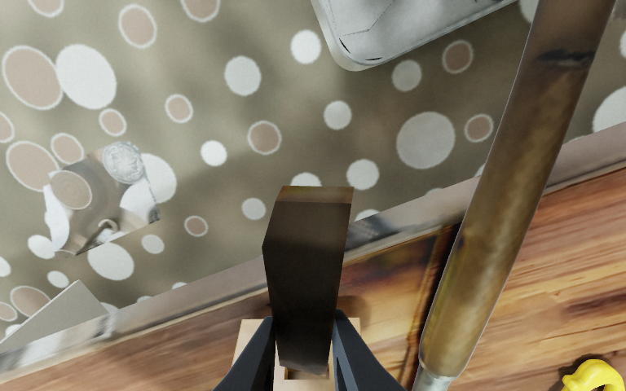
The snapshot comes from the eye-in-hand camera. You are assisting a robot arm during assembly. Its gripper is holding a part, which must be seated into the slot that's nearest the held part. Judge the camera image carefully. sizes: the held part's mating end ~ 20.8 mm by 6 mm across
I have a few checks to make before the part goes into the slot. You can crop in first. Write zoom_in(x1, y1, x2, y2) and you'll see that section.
zoom_in(220, 231, 380, 391)
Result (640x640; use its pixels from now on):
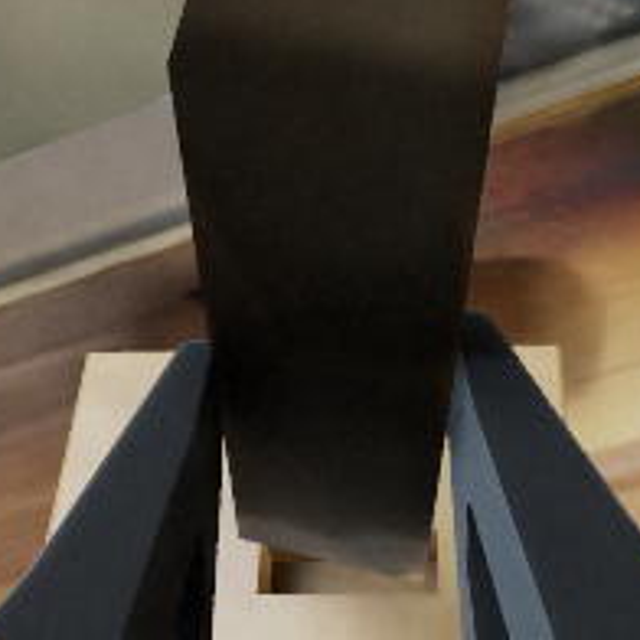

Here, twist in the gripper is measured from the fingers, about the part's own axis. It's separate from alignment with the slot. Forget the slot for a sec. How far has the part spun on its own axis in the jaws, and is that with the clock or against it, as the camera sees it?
13 degrees with the clock

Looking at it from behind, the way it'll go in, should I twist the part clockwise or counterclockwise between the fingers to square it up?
counterclockwise

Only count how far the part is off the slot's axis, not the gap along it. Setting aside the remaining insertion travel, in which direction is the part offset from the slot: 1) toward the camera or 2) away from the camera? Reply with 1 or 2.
1

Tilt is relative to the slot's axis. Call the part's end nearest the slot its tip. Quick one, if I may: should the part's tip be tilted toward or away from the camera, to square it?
Toward

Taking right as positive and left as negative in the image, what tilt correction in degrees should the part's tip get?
5°

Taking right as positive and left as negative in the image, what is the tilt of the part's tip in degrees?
-5°

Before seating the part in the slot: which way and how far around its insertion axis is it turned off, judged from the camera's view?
clockwise 10°

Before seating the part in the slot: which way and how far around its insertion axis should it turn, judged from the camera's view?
counterclockwise 10°

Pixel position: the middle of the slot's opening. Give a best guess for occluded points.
(347, 560)

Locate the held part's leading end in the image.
(336, 533)

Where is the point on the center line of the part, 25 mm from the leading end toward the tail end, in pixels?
(337, 429)

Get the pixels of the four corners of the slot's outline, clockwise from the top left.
(261, 529), (437, 528), (438, 593), (255, 594)

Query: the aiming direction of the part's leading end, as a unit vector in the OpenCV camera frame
[-0.02, 0.78, 0.63]

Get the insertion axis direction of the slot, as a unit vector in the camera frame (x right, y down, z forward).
[0.07, 0.78, 0.63]

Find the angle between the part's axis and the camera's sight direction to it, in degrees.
20

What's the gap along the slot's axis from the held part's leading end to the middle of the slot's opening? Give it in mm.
17 mm

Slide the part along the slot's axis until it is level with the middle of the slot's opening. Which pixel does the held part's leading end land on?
(349, 590)

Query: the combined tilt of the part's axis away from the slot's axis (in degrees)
6
